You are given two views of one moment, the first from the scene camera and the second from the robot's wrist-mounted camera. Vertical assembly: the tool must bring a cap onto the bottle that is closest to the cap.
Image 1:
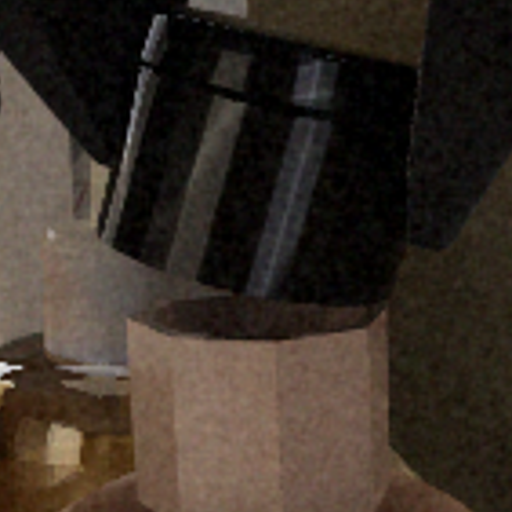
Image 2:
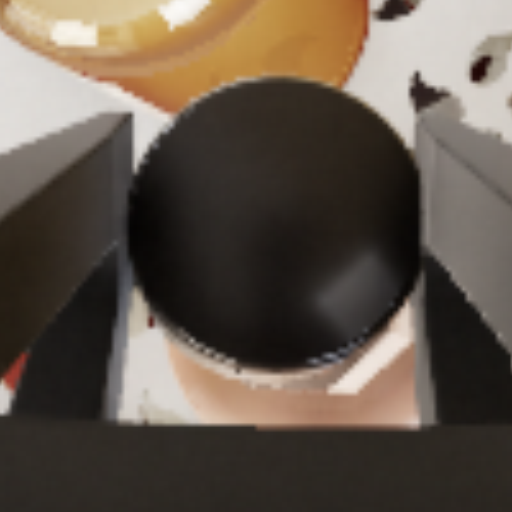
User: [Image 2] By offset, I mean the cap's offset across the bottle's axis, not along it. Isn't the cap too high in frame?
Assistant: Yes
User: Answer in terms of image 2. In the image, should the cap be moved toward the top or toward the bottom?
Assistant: Bottom
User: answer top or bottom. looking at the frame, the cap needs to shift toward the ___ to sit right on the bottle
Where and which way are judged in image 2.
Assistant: bottom
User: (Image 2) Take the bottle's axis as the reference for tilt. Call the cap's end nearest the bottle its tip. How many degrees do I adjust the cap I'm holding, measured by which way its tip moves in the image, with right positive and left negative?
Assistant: 13°
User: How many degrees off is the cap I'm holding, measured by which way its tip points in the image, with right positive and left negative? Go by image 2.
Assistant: -13°
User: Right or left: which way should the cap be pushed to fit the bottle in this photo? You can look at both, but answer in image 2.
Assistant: It should be pushed to the right.
